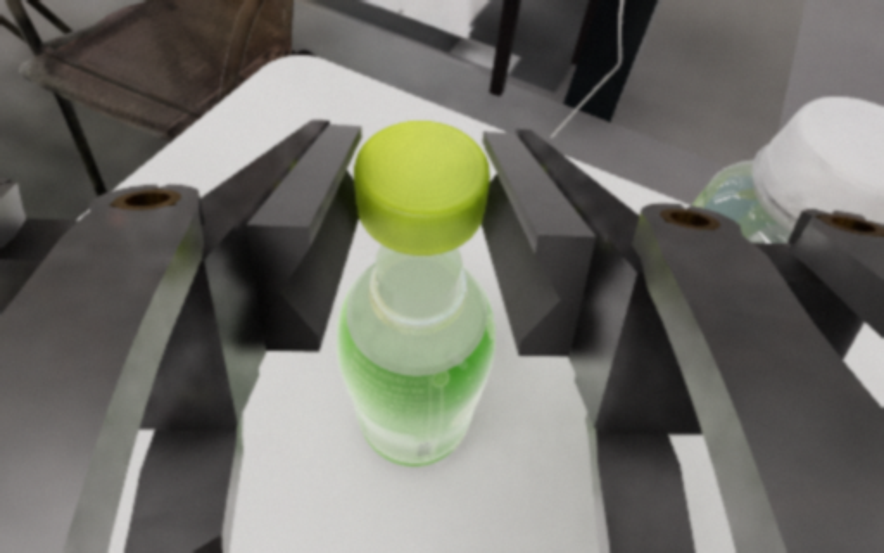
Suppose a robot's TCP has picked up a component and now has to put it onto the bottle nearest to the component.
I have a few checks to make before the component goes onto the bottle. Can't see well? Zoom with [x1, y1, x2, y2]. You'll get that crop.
[310, 110, 560, 360]
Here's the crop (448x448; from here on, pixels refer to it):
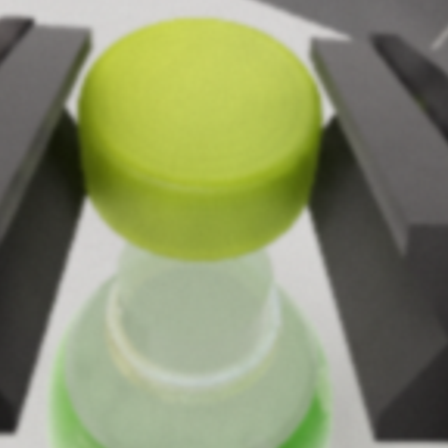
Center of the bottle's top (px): (195, 272)
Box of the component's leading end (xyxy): [83, 84, 314, 261]
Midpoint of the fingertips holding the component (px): (199, 104)
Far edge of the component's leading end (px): (201, 83)
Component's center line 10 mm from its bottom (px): (201, 113)
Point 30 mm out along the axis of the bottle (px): (198, 149)
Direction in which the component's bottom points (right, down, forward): [-0.06, 0.52, 0.85]
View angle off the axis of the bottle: 33°
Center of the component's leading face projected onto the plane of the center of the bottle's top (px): (195, 287)
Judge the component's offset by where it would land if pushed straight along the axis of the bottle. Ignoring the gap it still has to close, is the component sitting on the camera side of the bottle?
Yes
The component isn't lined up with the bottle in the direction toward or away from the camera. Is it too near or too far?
Too near
